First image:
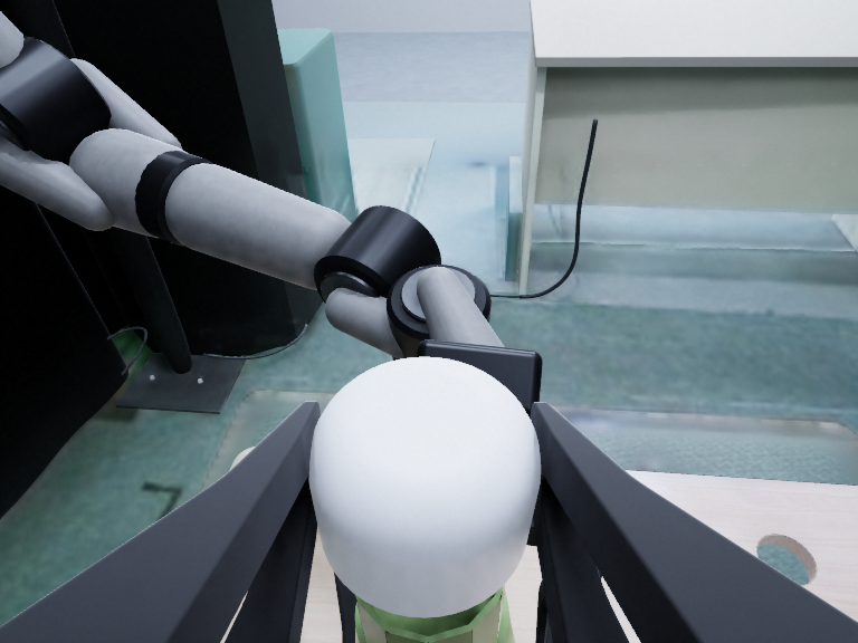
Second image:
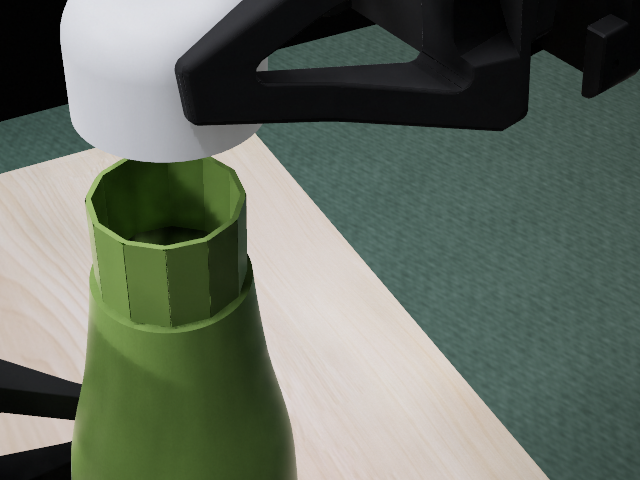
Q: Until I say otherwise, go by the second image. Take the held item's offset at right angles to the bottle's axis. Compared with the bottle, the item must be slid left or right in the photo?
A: Left
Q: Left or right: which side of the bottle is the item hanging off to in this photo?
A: right
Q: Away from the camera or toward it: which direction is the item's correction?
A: Toward the camera.
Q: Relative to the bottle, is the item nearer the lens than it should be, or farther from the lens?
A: Farther
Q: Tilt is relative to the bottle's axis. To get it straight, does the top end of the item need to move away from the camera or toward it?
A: Toward
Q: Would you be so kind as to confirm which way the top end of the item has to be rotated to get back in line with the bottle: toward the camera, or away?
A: Toward
